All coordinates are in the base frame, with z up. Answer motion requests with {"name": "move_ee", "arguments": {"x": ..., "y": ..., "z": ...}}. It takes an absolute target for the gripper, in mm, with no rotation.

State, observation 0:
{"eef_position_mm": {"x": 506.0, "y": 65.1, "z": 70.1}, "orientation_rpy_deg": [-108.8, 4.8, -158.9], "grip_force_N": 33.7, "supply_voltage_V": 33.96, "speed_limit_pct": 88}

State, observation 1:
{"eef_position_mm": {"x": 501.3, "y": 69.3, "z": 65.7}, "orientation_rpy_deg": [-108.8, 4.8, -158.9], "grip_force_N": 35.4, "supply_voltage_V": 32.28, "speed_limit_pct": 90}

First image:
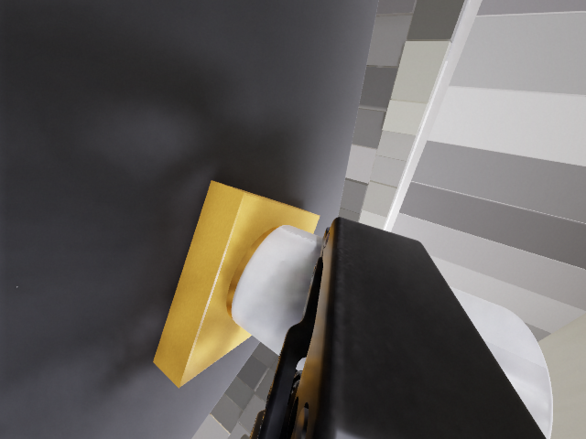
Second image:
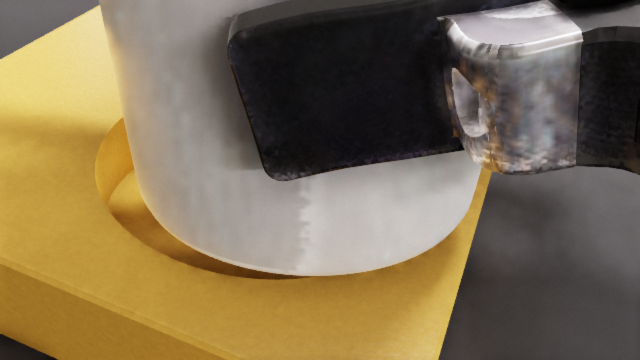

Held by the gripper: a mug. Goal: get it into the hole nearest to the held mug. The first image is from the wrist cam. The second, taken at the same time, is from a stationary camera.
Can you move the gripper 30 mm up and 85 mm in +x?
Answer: {"name": "move_ee", "arguments": {"x": 586.3, "y": 69.3, "z": 95.7}}

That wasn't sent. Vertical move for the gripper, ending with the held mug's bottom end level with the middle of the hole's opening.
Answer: {"name": "move_ee", "arguments": {"x": 501.3, "y": 69.3, "z": 59.5}}

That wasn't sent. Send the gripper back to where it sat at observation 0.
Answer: {"name": "move_ee", "arguments": {"x": 506.0, "y": 65.1, "z": 70.1}}
